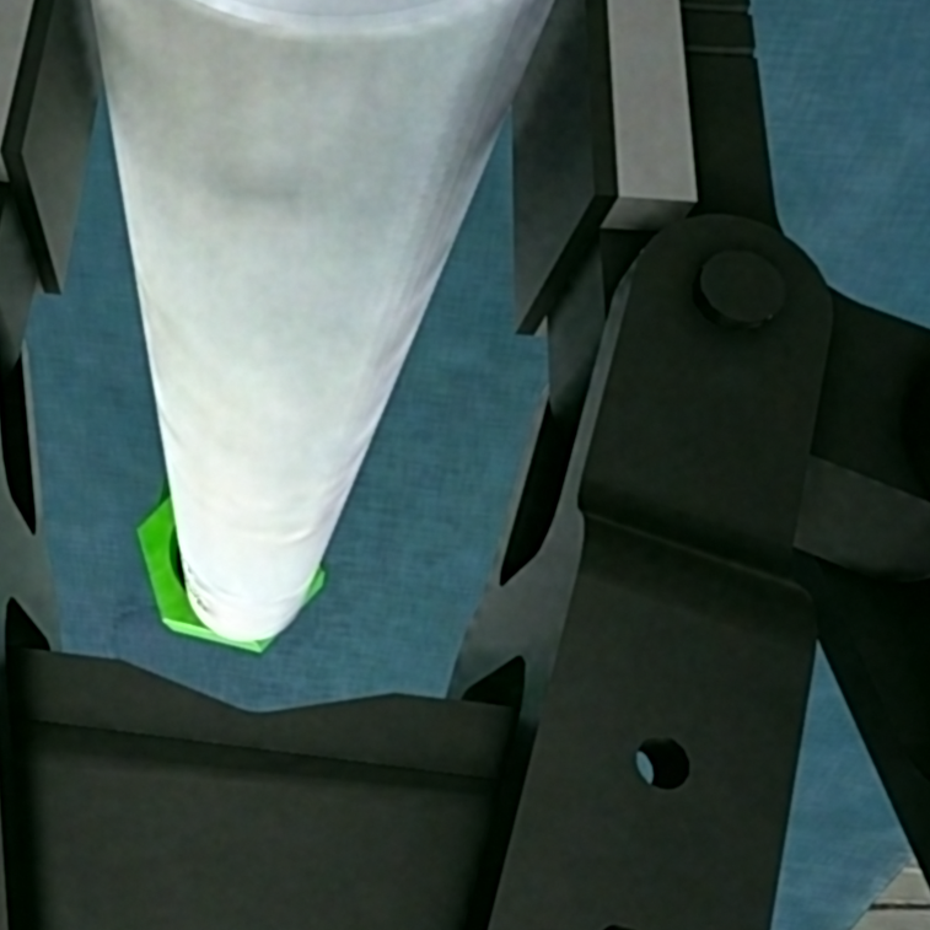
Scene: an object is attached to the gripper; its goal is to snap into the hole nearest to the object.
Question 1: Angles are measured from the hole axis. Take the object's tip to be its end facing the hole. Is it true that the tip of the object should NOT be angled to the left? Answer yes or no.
yes

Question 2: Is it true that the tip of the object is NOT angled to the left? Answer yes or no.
no

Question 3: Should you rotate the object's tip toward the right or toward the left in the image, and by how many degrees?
Toward the right, 4°

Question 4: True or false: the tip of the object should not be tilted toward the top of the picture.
False

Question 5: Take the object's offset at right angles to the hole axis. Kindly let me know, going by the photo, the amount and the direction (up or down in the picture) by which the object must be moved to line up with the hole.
Up, 10.8 mm

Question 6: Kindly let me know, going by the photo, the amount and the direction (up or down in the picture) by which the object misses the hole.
Down, 10.8 mm

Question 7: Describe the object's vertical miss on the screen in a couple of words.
Too far down

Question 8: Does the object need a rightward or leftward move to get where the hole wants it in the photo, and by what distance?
Leftward, 5.5 mm

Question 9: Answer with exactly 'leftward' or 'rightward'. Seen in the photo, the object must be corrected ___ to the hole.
leftward

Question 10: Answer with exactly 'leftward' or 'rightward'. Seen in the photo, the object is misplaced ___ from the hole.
rightward
